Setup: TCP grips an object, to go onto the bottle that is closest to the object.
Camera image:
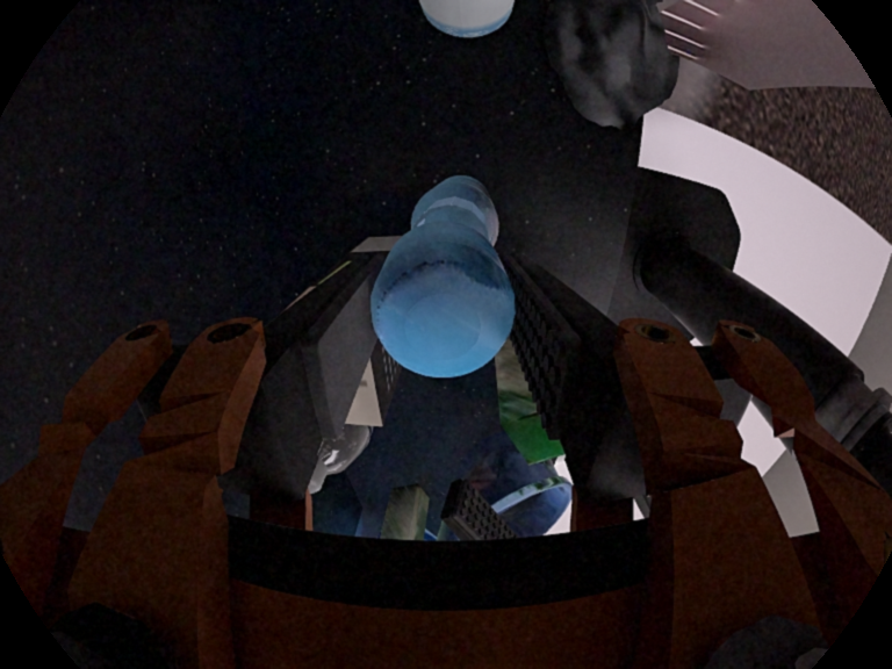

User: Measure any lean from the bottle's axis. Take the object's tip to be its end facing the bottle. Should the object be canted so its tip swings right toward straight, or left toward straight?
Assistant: Right
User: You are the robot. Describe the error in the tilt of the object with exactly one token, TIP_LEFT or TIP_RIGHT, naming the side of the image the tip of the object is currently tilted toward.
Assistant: TIP_LEFT
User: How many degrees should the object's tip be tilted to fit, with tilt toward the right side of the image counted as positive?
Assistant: 5°
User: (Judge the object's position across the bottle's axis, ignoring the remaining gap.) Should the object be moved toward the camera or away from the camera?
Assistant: toward the camera
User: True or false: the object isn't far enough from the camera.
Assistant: False
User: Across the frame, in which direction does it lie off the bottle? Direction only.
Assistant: right
